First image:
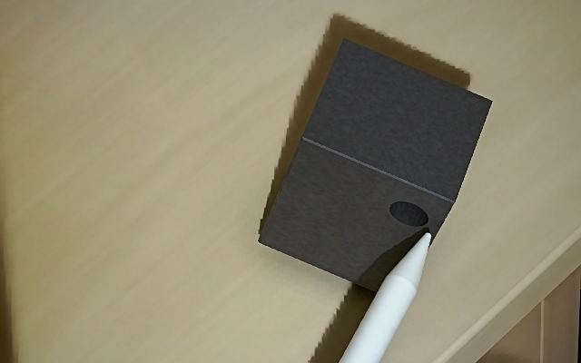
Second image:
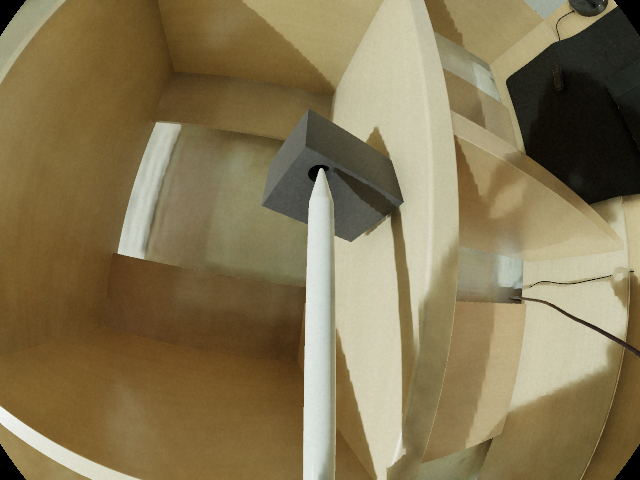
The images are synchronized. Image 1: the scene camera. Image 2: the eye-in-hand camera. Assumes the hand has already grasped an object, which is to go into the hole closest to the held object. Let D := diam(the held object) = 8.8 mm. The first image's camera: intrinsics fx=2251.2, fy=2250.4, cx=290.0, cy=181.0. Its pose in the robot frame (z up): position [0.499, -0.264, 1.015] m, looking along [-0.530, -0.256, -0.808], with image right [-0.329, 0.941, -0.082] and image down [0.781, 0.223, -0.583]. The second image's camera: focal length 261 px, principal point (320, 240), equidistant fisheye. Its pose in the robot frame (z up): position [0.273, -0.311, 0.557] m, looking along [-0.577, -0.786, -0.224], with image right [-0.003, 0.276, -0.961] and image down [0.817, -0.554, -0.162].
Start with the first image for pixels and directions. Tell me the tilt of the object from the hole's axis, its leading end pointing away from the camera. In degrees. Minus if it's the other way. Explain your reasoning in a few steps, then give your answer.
Leading end at (428, 233)
30 mm back along its center line: (378, 326)
If it were straight, that would be at (393, 329)
The difference has a component of 3.7 px further from the camera
At about 1.97 px/mm, that's 3.7 / 1.97 = 1.9 mm
Its back end leans asin(1.9 / 30) = 4° that way, so its leading end points nearer to the camera
So: -4
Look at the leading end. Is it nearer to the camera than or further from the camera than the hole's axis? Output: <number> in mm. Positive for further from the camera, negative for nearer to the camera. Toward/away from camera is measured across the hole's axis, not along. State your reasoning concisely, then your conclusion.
The first image: leading end at (428, 233), hole at (408, 214)
The second image: leading end at (321, 169), hole at (320, 174)
Let g be the gap along the axis, d the offset away from the first image's camera, and s the offset to the right in the first image
s ≈ 6.6 mm
In the first image it looks 2.9 mm out along the axis: 0.84 g + 0.54 d = 2.9
In the second image it looks 0.5 mm across the axis (right is positive): 0.87 d + 0.49 s = 0.5
Solving: g = 5.5 mm, d = -3.1 mm
So: -3.1
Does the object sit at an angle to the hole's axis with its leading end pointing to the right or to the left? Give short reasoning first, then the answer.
Leading end at (428, 233)
30 mm back along its center line: (378, 326)
If it were straight, that would be at (393, 329)
The difference has a component of 14.6 px to the left
At about 4.01 px/mm, that's 14.6 / 4.01 = 3.6 mm
Its back end leans asin(3.6 / 30) = 7° that way, so its leading end points to the right
So: Right
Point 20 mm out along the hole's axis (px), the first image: (385, 276)
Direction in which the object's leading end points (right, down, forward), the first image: [0.45, -0.76, 0.47]
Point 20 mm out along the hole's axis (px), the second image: (320, 208)
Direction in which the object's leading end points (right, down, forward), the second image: [0.01, -0.89, 0.46]
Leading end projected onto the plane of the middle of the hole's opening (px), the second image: (321, 160)
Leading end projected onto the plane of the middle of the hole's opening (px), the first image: (435, 216)
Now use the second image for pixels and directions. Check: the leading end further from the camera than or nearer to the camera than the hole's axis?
Nearer
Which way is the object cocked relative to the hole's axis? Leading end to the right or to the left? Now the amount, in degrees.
0°
